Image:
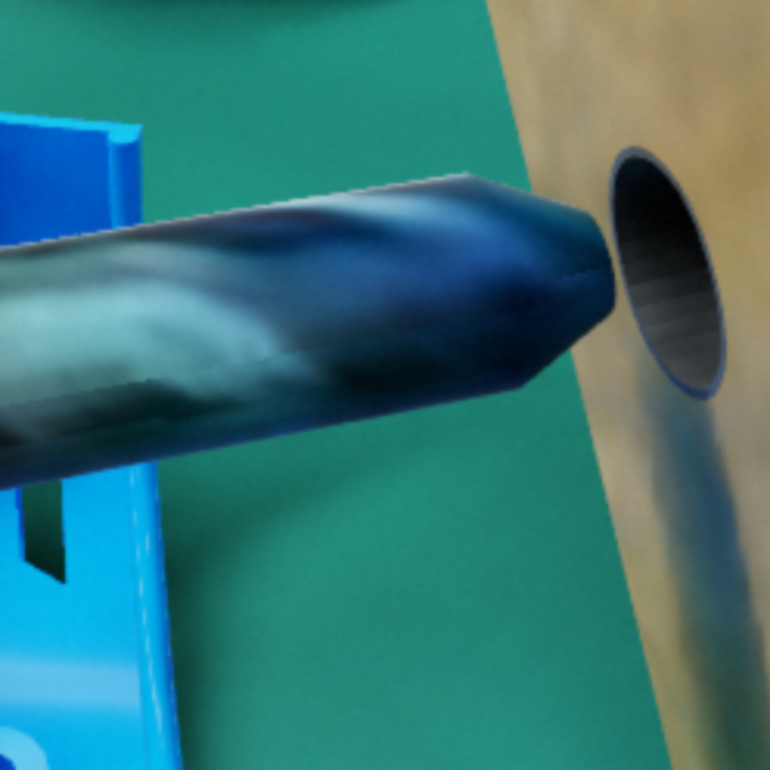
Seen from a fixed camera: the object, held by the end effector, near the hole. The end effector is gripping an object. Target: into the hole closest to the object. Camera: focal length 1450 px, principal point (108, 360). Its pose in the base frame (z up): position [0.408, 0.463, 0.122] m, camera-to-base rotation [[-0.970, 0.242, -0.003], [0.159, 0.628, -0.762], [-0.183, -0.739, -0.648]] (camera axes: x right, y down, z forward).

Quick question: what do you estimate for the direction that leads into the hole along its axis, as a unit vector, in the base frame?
[-1.00, 0.00, 0.00]
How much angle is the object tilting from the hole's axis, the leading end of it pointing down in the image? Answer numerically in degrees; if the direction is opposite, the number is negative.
4
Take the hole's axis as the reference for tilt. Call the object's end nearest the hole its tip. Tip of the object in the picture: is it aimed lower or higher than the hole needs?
lower
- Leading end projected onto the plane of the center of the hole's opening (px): (652, 248)
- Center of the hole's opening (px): (663, 272)
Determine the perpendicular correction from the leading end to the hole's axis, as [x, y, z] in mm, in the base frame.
[0.0, 1.4, -0.6]
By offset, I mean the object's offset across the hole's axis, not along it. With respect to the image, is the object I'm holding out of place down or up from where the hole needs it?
up
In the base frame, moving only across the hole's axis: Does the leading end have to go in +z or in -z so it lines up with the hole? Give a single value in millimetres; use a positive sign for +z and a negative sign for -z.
-1
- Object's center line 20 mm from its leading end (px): (231, 328)
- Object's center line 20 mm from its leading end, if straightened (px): (233, 352)
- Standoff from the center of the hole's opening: 3 mm
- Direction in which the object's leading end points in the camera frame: [0.98, -0.18, 0.07]
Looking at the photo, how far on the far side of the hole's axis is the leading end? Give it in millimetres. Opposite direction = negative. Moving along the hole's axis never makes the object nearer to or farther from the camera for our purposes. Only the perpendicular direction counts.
1
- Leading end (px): (595, 262)
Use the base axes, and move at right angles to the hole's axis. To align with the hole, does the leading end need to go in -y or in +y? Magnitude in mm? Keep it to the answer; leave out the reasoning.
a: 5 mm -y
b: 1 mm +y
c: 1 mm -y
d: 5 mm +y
b
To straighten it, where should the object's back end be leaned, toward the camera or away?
It should be leaned away from the camera.
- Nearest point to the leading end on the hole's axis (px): (606, 286)
